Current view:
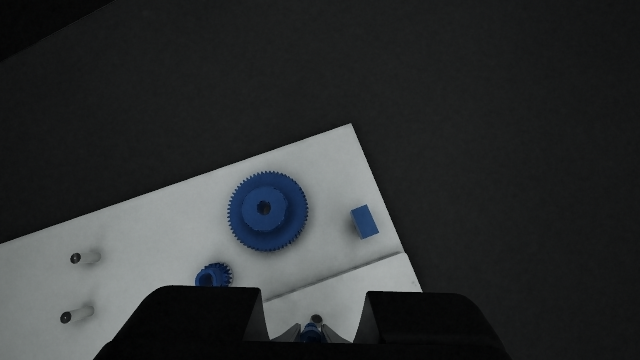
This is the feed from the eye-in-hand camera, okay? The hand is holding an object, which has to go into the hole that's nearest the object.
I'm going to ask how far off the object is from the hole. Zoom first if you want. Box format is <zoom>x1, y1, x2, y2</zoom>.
<zoom>260, 260, 360, 360</zoom>
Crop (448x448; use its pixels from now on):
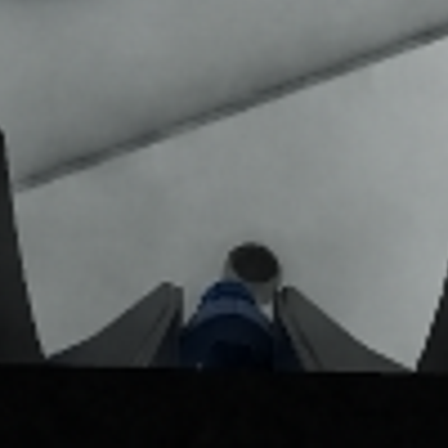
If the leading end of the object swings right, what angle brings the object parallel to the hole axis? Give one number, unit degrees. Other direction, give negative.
4
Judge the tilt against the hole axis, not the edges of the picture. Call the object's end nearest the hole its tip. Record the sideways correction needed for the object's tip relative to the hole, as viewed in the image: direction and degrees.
Right, 4°
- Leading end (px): [227, 311]
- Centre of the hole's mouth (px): [250, 276]
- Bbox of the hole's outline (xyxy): [221, 244, 280, 308]
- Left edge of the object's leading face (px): [197, 312]
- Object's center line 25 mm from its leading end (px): [224, 363]
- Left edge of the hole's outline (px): [221, 276]
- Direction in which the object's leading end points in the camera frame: [-0.02, 0.29, 0.96]
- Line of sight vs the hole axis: 14°
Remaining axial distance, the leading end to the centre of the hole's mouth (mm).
Hard to tell from nearly end-on: about 6 to 27 mm. A side view would settle it.
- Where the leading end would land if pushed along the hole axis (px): [237, 277]
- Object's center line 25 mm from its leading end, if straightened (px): [209, 374]
